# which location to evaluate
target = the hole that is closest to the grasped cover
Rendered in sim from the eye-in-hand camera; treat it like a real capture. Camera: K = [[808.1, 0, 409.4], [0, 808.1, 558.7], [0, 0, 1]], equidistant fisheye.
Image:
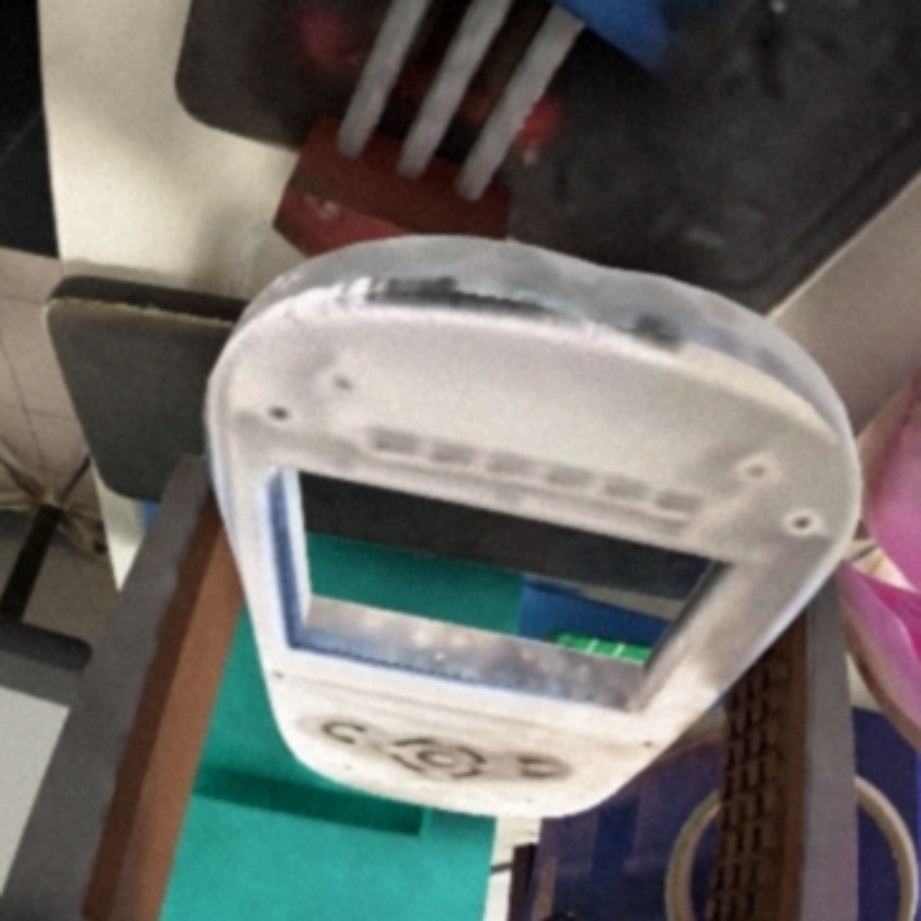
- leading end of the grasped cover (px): (438, 788)
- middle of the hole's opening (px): (281, 784)
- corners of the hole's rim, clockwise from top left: (144, 726), (437, 782), (428, 839), (130, 780)
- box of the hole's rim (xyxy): [130, 726, 437, 839]
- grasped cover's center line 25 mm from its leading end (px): (451, 750)
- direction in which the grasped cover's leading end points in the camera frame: [-0.07, 0.55, 0.83]
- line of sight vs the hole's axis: 12°
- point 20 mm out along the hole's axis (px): (274, 763)
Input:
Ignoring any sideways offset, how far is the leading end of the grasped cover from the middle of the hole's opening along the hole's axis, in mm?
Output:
Unclear when looking along the axis: roughly 0 to 16 mm. A side view would settle it.
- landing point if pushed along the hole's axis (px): (436, 792)
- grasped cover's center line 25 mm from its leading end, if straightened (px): (452, 762)
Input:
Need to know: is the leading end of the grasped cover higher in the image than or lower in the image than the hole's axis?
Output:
lower
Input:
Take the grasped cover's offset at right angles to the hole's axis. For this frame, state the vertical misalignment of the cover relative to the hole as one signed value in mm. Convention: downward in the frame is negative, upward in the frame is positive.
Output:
-1.0 mm
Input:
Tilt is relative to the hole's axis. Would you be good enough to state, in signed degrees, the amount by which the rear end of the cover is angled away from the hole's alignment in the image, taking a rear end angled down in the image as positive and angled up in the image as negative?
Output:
-6°
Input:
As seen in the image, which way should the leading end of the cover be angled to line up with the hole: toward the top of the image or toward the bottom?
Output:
top
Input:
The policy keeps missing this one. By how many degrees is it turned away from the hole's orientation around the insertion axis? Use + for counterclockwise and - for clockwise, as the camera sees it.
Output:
-2°
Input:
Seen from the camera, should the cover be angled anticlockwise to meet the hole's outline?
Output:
Yes
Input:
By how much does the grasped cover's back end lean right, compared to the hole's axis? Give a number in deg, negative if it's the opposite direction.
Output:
0
